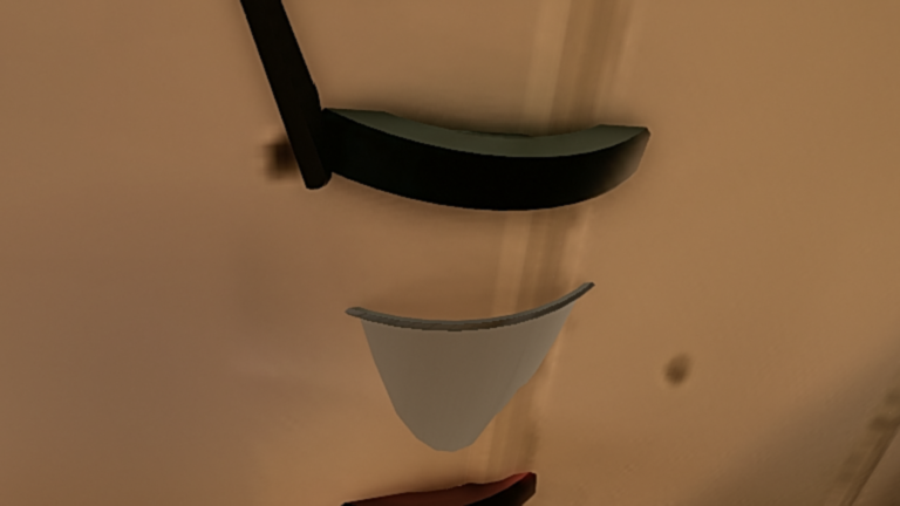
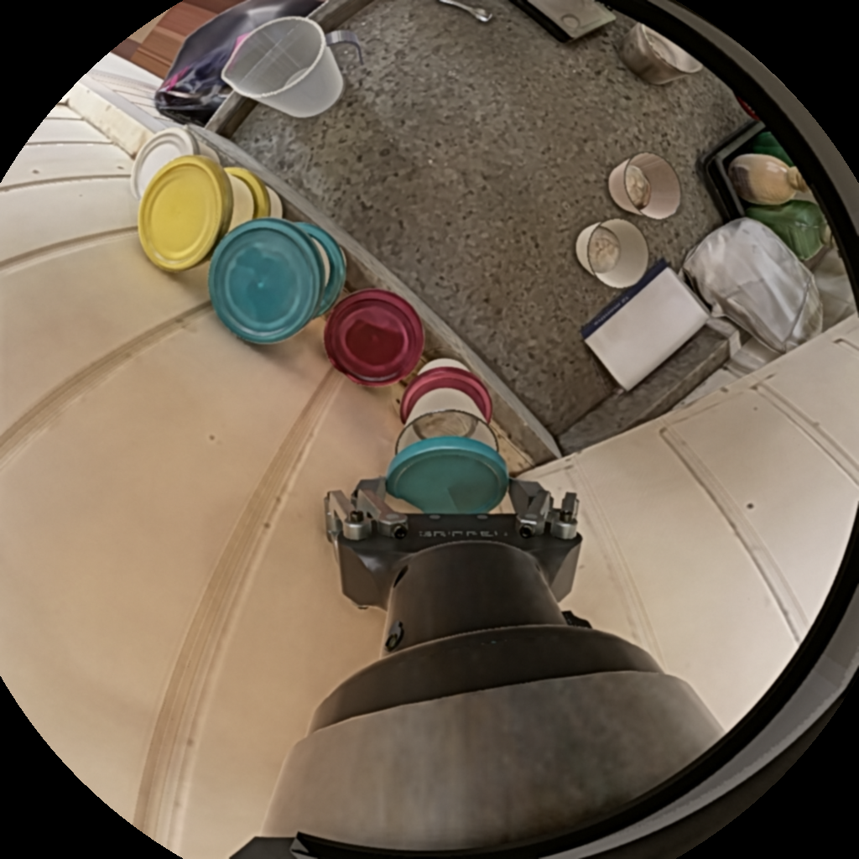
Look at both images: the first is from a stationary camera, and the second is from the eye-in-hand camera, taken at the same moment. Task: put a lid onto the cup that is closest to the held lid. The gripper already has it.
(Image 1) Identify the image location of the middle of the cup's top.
(433,197)
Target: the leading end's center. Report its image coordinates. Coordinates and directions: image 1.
(439,66)
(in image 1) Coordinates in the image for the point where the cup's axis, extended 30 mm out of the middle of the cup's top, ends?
(445,59)
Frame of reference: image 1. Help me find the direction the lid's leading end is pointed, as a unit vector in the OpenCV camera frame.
[-0.22, 0.73, 0.64]
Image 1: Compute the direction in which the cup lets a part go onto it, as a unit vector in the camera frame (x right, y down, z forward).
[-0.09, 0.79, 0.60]
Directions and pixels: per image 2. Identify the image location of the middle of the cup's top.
(447,455)
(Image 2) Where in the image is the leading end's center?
(447,480)
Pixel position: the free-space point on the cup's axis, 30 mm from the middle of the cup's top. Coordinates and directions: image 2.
(448,482)
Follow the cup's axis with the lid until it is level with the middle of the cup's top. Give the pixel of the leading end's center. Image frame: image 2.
(445,454)
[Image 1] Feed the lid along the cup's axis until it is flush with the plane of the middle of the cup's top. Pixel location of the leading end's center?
(427,198)
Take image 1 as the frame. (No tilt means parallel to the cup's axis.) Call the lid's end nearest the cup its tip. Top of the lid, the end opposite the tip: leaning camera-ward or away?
Camera-ward
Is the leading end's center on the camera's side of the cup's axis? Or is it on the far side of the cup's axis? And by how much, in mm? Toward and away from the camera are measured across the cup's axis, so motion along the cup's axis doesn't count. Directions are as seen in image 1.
0.5 mm to the camera's side
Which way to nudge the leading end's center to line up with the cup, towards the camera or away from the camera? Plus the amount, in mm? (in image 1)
0.5 mm away
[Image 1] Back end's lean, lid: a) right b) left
a
